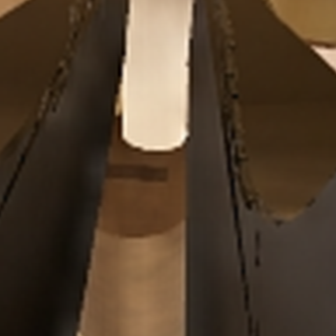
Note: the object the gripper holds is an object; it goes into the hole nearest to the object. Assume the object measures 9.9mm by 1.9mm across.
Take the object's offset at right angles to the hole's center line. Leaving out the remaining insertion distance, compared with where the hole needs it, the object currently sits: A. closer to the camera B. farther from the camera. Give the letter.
A

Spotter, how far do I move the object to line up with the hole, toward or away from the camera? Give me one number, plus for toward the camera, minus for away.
-2 mm

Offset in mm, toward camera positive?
2 mm

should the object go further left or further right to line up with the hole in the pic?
further left

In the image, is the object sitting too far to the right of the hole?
Yes
